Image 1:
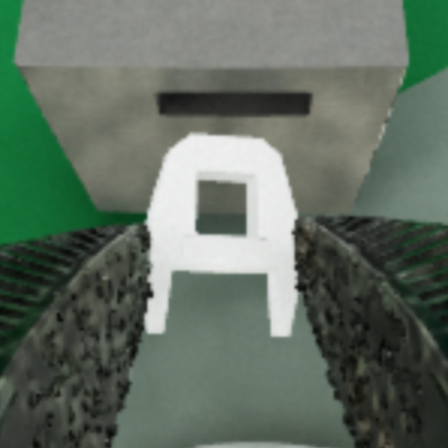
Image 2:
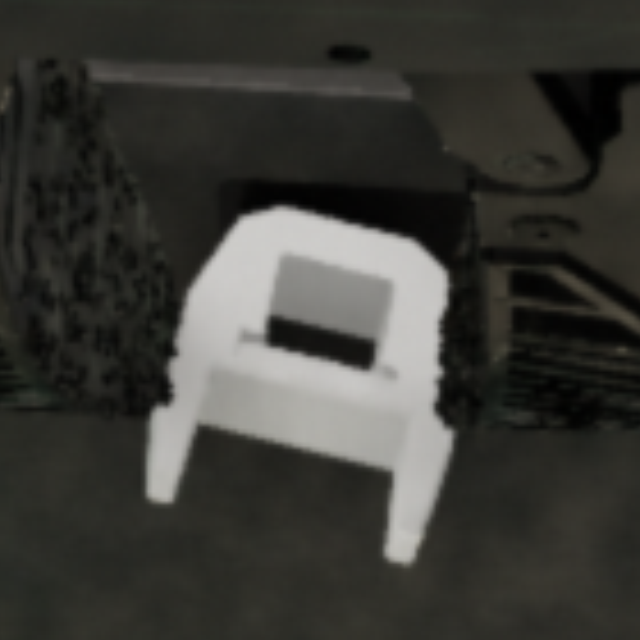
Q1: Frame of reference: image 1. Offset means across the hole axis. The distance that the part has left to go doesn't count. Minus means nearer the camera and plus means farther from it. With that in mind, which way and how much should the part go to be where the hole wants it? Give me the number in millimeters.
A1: +3.8 mm
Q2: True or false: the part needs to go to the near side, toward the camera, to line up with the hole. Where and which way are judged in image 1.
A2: False
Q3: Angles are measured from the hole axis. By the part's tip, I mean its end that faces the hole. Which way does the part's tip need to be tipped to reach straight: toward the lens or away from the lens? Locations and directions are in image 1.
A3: Away from the lens, by 7.2°.
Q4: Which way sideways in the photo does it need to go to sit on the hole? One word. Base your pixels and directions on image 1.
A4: right
